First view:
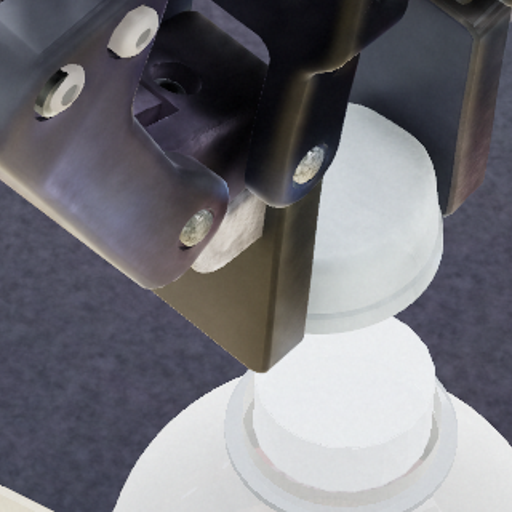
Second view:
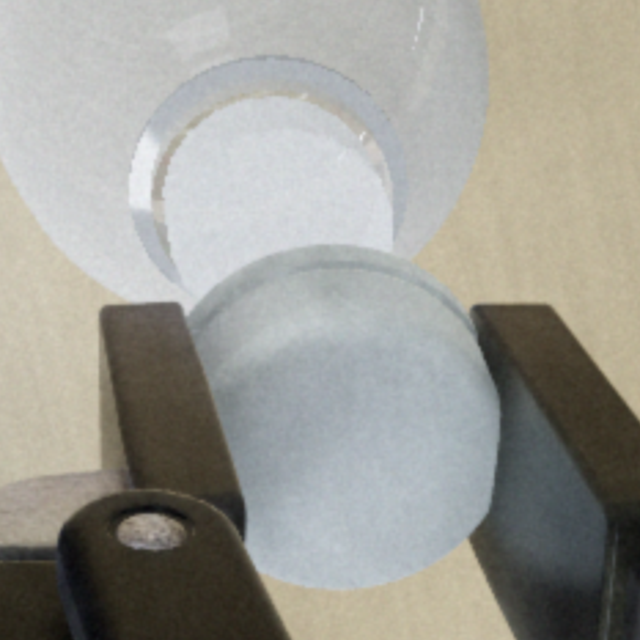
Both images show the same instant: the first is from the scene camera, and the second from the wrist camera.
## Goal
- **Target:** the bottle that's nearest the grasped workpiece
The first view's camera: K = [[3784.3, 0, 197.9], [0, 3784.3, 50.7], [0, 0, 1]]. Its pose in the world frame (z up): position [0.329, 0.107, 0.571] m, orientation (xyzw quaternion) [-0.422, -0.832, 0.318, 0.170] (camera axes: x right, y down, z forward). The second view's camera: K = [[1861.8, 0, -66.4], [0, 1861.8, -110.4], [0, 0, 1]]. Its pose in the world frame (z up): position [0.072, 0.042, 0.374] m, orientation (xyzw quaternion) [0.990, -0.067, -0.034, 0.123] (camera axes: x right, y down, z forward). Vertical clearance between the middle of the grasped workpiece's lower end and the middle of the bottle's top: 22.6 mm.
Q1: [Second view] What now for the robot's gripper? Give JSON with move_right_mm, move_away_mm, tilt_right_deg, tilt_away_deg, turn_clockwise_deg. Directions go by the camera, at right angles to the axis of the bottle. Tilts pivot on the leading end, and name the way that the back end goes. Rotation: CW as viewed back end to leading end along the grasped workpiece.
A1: {"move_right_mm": 0.3, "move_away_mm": -3.8, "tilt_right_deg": 0, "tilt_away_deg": -5, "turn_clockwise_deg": 0}
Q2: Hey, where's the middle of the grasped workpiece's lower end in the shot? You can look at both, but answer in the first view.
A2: [324, 244]
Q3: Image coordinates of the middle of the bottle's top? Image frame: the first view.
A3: [344, 374]
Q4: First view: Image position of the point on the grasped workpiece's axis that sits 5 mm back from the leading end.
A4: [322, 216]
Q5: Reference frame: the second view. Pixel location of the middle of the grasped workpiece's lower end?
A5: [323, 382]
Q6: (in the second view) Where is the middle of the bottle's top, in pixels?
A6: [281, 234]
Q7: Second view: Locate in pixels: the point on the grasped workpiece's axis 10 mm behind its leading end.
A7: [344, 452]
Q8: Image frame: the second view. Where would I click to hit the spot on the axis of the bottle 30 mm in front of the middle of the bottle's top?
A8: [327, 386]
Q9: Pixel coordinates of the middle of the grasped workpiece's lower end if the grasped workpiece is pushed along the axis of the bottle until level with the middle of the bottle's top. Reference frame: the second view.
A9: [288, 268]
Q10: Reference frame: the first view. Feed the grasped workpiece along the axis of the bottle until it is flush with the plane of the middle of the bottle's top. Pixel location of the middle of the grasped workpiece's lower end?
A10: [317, 361]
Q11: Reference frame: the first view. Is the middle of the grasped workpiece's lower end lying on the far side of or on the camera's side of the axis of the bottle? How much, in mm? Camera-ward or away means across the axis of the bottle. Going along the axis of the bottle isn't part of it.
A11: Far side, 1.7 mm
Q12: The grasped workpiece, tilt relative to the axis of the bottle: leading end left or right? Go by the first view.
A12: Right
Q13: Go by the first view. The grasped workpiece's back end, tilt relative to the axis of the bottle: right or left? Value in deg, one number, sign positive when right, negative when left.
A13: -5
